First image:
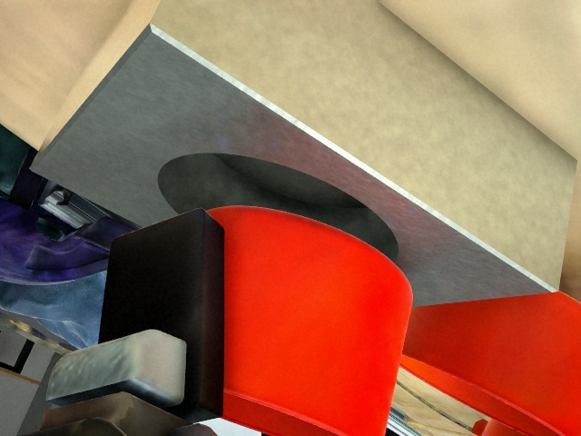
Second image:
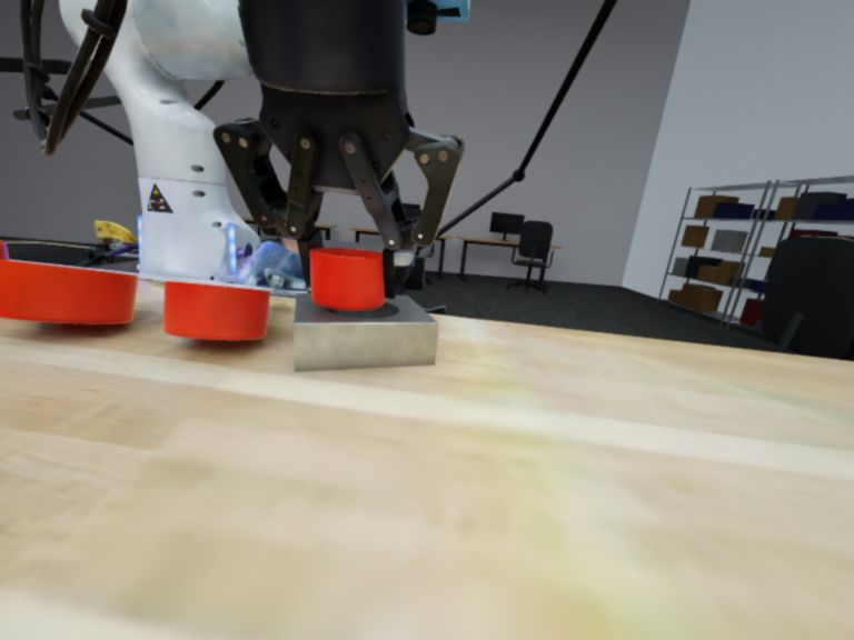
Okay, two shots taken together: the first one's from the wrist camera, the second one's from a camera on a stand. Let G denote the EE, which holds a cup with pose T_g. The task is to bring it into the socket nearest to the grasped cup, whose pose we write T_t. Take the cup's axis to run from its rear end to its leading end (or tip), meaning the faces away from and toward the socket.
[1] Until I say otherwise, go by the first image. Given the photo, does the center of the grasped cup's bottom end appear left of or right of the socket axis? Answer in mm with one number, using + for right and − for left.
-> 7.7

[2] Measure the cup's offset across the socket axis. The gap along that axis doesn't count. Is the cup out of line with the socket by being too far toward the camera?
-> No

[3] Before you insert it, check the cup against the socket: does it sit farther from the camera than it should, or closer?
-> Farther

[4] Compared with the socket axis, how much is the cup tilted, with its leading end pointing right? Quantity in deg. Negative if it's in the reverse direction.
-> 0.5

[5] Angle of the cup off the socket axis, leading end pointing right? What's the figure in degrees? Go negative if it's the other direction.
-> 0.5

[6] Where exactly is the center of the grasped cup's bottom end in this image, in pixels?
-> (301, 258)

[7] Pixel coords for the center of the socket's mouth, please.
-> (275, 222)

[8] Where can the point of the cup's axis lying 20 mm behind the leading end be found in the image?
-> (272, 344)

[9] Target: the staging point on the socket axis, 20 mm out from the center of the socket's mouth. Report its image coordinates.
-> (245, 310)

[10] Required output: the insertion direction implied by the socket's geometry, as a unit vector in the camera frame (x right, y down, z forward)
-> [0.29, -0.87, 0.39]

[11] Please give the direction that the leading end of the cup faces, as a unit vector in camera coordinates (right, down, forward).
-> [0.30, -0.87, 0.39]

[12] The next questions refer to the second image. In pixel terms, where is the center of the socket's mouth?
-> (362, 307)

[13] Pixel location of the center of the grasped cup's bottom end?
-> (348, 302)

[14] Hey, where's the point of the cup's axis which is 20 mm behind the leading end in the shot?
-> (349, 274)

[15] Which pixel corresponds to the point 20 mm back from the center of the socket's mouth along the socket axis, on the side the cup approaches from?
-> (363, 280)

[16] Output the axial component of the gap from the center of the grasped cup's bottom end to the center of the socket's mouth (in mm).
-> 3.5 mm

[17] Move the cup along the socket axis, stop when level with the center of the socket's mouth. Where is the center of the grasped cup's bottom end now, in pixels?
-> (348, 307)

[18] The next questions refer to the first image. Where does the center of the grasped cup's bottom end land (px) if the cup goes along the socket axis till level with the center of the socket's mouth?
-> (305, 244)
